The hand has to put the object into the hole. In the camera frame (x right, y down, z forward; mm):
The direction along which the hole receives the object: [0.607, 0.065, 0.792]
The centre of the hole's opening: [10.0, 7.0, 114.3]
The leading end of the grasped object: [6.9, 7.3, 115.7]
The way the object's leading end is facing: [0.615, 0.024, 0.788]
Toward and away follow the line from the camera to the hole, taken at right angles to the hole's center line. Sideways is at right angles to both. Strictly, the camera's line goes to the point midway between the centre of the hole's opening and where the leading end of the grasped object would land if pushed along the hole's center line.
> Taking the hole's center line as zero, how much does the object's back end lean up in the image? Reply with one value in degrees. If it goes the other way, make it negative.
-2
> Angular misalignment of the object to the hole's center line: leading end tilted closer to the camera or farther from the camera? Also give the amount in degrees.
1° closer
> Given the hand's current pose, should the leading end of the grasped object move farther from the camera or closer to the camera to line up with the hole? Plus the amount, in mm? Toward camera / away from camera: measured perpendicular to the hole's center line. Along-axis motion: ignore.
3.4 mm closer
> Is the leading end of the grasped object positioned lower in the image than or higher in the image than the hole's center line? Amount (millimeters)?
0.3 mm lower
